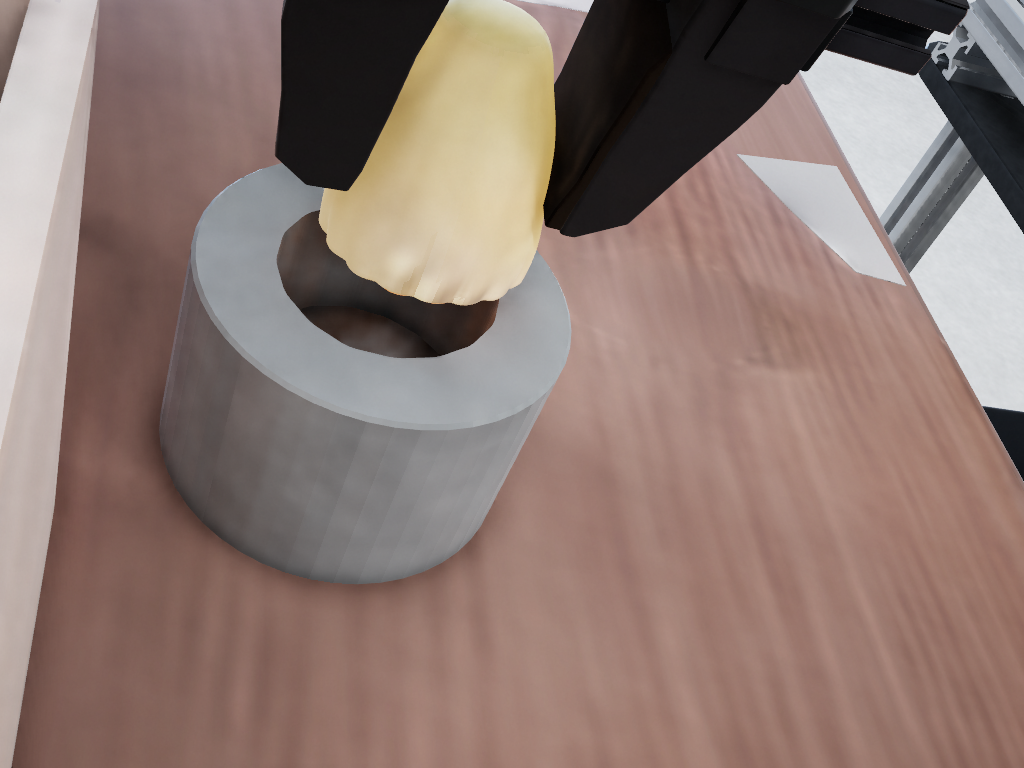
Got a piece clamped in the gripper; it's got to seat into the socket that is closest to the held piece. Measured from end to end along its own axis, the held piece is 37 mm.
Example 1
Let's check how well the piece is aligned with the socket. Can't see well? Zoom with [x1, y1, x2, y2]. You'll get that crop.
[80, 0, 650, 570]
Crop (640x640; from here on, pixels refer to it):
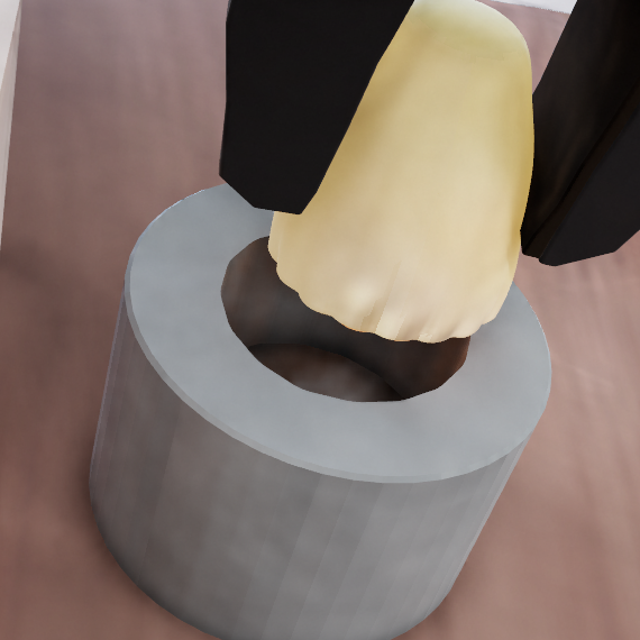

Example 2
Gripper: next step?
Swing the piece's top 6° nearer to the camera, pivoting on its lower end. Shift the piece 3 mm to the left and 5 mm nearer to the camera. Then guide it straight in.

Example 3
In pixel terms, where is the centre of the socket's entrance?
(349, 312)

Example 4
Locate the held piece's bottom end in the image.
(384, 275)

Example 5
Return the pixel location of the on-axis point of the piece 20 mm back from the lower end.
(430, 142)

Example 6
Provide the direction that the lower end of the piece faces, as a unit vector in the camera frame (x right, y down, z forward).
[-0.32, 0.73, 0.60]

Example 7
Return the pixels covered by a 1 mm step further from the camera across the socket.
4.9

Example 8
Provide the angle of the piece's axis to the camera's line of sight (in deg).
58

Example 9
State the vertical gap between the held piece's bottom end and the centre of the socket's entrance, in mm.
4

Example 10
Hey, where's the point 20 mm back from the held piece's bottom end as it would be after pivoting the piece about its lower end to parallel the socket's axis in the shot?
(430, 150)

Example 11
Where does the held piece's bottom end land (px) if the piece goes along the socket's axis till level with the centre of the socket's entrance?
(376, 298)
